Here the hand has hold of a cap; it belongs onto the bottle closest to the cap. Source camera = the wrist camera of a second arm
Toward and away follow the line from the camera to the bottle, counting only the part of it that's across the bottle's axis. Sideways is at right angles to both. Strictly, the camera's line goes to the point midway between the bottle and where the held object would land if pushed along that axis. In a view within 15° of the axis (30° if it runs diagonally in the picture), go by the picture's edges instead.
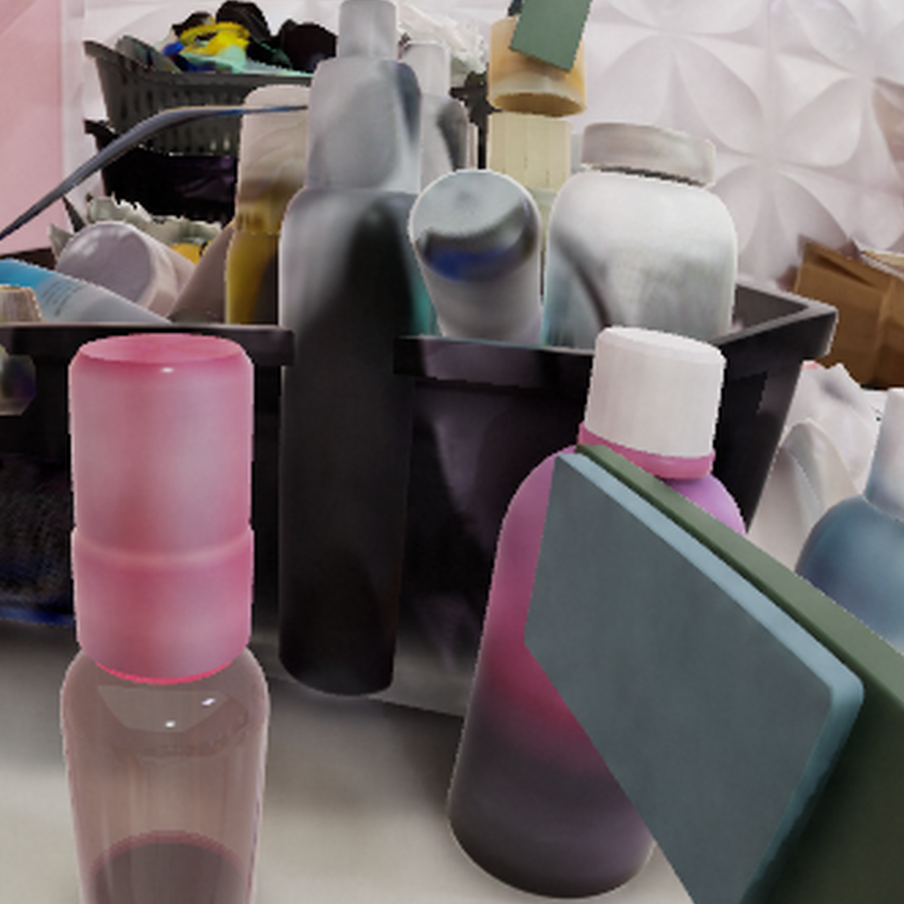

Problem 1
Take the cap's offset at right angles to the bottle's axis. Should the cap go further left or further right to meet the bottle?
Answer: left
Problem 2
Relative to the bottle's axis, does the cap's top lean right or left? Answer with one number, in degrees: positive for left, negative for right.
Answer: 1
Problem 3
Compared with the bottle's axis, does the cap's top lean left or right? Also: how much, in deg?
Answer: Left, 1°
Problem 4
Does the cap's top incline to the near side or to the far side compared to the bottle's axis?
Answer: Far side
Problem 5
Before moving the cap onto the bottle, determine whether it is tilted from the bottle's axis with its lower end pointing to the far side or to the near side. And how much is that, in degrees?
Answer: Near side, 7°
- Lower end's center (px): (537, 105)
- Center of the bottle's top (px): (530, 119)
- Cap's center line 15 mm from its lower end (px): (537, 70)
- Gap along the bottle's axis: 5 mm
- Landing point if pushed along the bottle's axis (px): (537, 118)
